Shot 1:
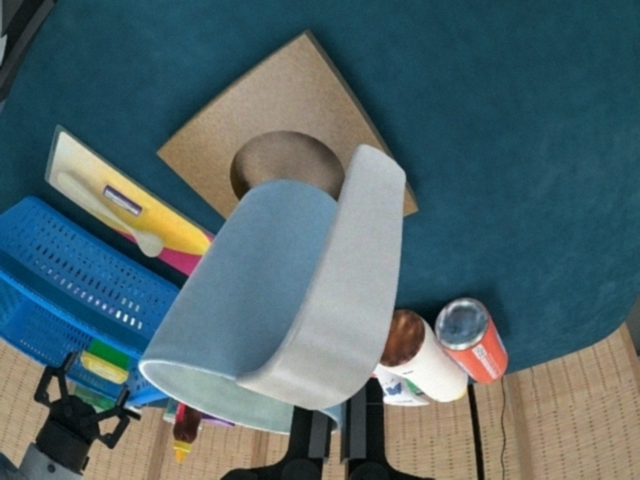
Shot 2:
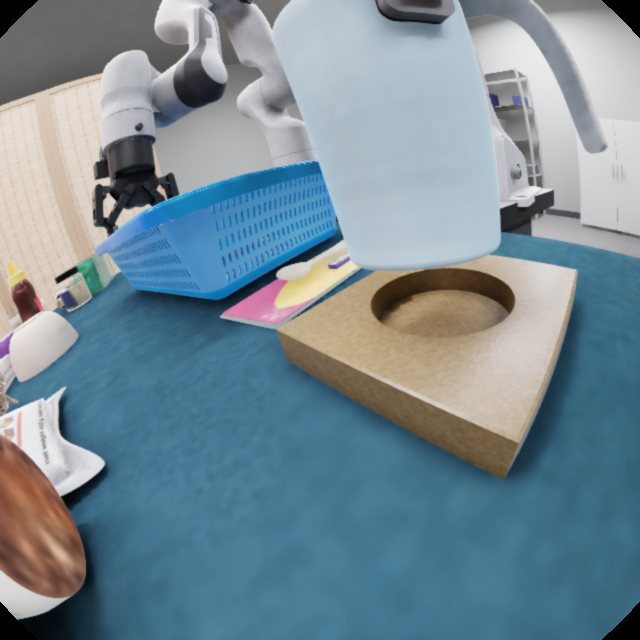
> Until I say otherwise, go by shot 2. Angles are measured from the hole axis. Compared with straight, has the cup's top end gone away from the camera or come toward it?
Away

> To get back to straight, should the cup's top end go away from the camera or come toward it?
Toward

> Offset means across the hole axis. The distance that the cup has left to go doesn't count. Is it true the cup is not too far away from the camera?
Yes

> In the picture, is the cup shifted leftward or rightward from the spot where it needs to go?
It's shifted leftward.

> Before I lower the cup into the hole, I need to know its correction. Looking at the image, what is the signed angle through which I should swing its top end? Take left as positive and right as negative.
-2°
